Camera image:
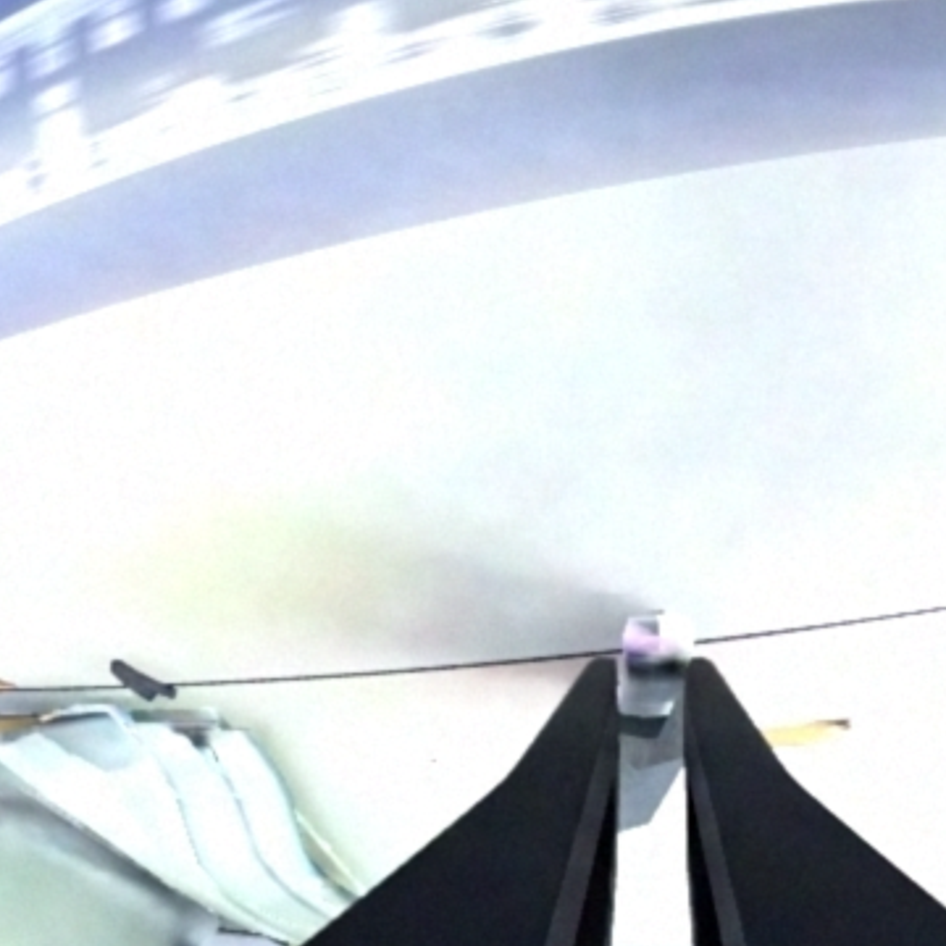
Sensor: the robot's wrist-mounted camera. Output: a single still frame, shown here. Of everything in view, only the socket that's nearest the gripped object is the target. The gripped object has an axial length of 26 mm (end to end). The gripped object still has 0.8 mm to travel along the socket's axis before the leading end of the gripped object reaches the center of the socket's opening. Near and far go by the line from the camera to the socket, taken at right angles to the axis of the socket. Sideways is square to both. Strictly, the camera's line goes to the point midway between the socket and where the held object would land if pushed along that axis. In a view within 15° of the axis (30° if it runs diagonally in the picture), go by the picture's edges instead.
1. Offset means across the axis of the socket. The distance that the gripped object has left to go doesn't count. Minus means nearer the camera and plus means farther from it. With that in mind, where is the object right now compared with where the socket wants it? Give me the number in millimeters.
+2.5 mm
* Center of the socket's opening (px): (644, 720)
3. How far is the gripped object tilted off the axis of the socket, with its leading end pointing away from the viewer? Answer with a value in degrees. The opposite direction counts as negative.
16
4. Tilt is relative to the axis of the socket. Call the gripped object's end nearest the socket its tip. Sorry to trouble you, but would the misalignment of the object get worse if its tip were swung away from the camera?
Yes
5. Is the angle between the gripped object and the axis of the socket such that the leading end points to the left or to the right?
Right
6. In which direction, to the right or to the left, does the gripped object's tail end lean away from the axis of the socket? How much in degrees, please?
Left, 3 degrees
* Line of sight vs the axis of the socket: 30 degrees
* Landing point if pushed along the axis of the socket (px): (643, 702)
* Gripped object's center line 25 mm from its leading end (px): (657, 638)
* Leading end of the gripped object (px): (644, 699)
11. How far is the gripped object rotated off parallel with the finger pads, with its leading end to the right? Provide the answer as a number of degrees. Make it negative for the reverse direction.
-4
